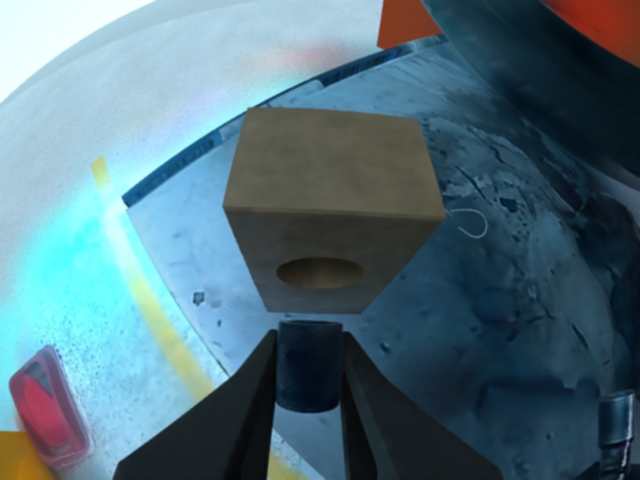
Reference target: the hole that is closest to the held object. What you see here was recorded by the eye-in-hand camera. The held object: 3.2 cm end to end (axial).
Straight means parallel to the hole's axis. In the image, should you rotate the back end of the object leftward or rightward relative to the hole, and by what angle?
Rightward, 2°
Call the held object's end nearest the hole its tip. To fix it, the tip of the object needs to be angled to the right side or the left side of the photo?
It needs to be angled to the left side.
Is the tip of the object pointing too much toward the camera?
Yes
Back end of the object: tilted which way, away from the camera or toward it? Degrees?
Away from the camera, 15°
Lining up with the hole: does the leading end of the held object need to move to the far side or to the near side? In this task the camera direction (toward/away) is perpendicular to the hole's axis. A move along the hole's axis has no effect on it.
Near side
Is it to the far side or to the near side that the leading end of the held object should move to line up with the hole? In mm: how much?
19.5 mm to the near side
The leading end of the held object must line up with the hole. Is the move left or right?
Right
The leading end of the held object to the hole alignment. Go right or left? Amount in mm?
3.4 mm right
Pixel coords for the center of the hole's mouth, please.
(320, 275)
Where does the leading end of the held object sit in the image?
(310, 322)
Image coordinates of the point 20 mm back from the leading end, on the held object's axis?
(308, 374)
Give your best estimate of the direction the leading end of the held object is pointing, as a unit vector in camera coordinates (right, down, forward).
[0.04, -0.98, 0.21]
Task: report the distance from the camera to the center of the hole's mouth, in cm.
9.1 cm
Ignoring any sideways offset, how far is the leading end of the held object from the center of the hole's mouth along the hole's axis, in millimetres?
11.5 mm
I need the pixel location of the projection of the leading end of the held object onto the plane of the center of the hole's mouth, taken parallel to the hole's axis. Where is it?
(310, 292)
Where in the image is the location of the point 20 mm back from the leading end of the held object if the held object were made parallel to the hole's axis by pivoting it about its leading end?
(309, 376)
